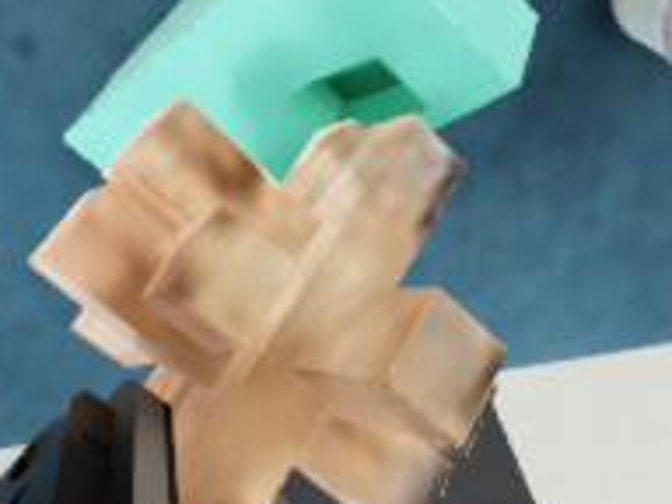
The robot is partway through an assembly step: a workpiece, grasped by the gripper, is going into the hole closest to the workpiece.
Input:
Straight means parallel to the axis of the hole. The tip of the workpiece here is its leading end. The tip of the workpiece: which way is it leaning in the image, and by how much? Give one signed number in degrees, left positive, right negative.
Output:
-7°
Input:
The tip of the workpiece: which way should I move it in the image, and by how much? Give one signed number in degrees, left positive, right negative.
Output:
7°
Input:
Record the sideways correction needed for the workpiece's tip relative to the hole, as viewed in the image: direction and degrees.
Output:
Left, 7°
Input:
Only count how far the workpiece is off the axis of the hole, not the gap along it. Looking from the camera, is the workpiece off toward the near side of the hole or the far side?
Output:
Near side
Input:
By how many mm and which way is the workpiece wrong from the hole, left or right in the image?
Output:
10 mm right
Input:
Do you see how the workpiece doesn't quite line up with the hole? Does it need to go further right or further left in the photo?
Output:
It needs to go further left.
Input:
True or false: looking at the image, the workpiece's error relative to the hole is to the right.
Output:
True
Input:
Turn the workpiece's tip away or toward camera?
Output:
away
